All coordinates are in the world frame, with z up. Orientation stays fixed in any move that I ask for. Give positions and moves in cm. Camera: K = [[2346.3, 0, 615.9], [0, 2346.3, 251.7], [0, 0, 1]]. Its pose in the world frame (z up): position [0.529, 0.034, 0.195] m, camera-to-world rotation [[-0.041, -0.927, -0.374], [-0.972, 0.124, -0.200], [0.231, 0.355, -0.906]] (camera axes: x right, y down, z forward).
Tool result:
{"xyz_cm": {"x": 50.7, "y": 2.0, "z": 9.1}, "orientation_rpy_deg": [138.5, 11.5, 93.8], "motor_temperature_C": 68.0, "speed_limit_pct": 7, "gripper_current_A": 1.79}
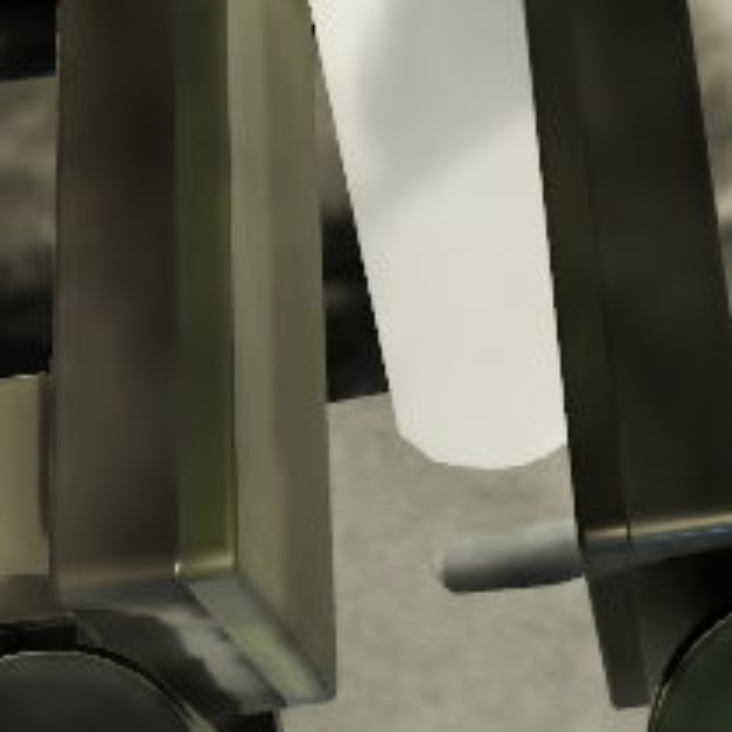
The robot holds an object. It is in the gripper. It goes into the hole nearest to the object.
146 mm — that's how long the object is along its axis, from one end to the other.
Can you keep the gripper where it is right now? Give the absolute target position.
{"x": 50.7, "y": 2.0, "z": 9.1}

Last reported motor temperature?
68.0 C

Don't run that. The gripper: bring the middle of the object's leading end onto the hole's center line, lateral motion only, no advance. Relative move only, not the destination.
{"x": 0.1, "y": -0.2, "z": -0.2}
